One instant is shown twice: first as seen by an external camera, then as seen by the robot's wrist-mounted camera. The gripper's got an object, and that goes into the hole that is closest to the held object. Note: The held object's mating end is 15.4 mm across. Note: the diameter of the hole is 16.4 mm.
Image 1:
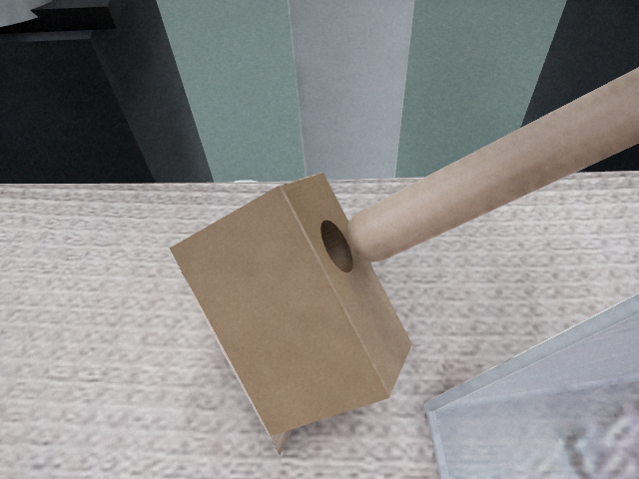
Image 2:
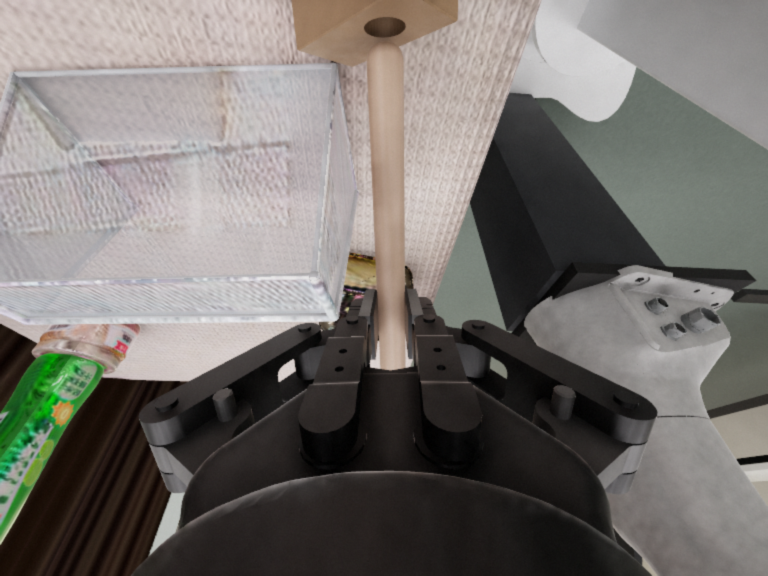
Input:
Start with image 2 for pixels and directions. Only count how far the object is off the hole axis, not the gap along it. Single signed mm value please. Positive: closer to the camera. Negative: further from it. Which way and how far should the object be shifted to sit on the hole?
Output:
2.1
